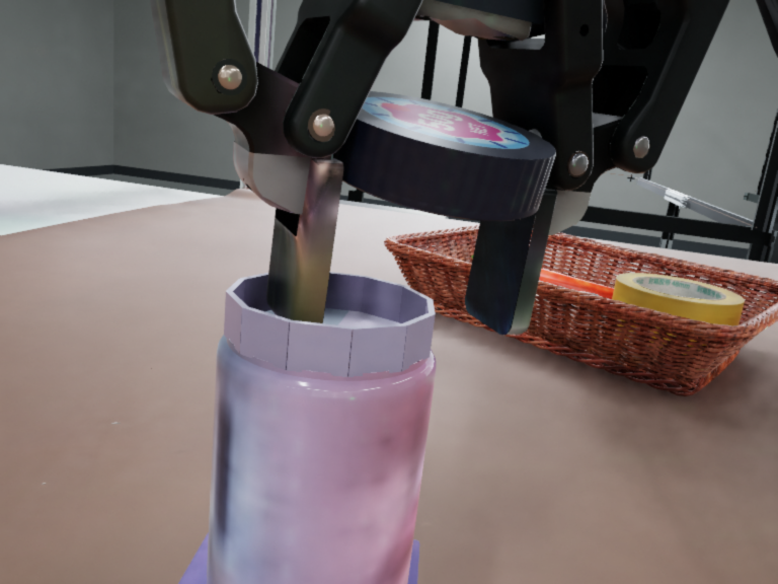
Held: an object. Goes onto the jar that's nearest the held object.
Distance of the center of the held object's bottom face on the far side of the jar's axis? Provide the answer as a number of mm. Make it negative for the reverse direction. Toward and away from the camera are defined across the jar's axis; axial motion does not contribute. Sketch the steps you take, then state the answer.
Leading end at (429, 178), jar at (333, 295)
Gap along the axis ≈ 26.1 mm
Pushed straight on, it lands at (416, 286)
Its miss has a component of 17.1 px to the far side
Scale that way ≈ 1.08 px/mm
Offset = 17.1 / 1.08 = 15.8 mm
=> 15.8
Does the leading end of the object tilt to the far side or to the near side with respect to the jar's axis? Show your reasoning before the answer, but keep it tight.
If it were straight, the object would be seen about 86° from end-on
It's seen about 75° from end-on
Its upper end leans 86 - 75 = 11° to the near side, so its leading end points to the far side
=> Far side
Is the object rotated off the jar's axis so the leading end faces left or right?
Left
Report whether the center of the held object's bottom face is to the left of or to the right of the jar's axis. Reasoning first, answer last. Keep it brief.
Leading end at (429, 178), jar at (333, 295)
Gap along the axis ≈ 26.1 mm
Pushed straight on, it lands at (416, 286)
Its miss has a component of 80.9 px right
Scale that way ≈ 4.32 px/mm
Offset = 80.9 / 4.32 = 18.7 mm
=> Right
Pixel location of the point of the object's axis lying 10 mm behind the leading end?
(439, 136)
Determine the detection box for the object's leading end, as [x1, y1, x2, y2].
[319, 143, 537, 222]
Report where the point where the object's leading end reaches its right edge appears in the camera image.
(536, 202)
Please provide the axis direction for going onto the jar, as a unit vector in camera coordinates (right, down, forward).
[-0.11, 0.96, 0.25]
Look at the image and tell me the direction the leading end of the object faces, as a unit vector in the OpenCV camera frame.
[-0.21, 0.88, 0.43]
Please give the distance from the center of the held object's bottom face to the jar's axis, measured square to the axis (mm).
24.4 mm
